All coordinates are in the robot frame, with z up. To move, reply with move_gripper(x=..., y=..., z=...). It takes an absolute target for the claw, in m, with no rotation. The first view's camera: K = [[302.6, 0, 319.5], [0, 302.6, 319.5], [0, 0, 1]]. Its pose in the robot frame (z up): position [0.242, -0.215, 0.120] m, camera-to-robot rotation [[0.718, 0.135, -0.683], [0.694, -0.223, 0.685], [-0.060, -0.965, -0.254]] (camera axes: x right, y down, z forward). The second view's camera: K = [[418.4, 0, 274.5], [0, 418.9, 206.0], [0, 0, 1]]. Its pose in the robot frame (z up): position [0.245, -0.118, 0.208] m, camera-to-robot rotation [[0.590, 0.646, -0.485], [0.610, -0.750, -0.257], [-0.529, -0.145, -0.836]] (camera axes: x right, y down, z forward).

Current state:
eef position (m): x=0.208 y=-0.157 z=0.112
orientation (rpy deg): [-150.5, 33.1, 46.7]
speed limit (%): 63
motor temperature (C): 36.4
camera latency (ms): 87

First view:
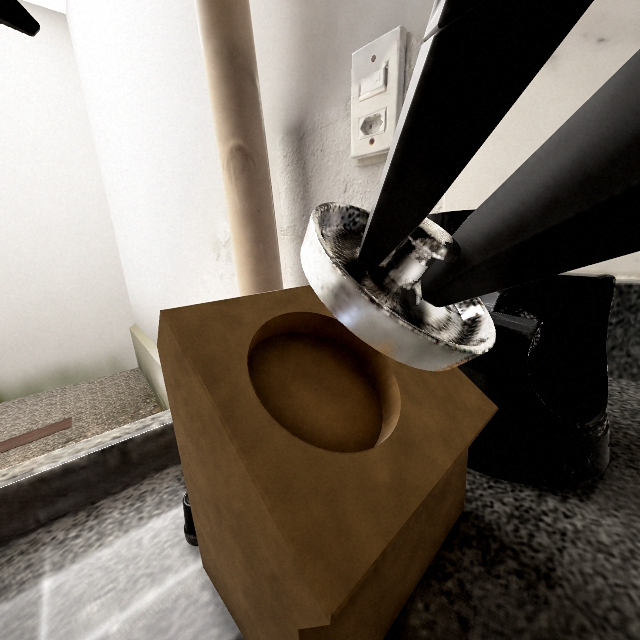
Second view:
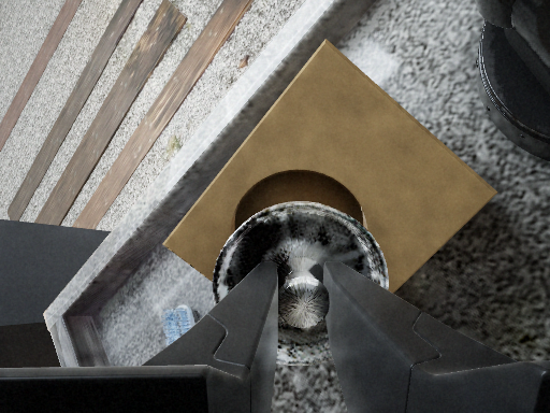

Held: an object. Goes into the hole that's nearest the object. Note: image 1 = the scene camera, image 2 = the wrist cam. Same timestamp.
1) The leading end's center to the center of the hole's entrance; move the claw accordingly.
move_gripper(x=0.189, y=-0.157, z=0.088)

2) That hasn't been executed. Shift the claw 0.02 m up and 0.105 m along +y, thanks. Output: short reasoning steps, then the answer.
Now at x=0.208 y=-0.157 z=0.112
Move by x=0.000 y=0.105 z=0.020
x: 0.208 + 0.000 = 0.208
y: -0.157 + 0.105 = -0.052
z: 0.112 + 0.020 = 0.132
Final answer: move_gripper(x=0.208, y=-0.052, z=0.132)
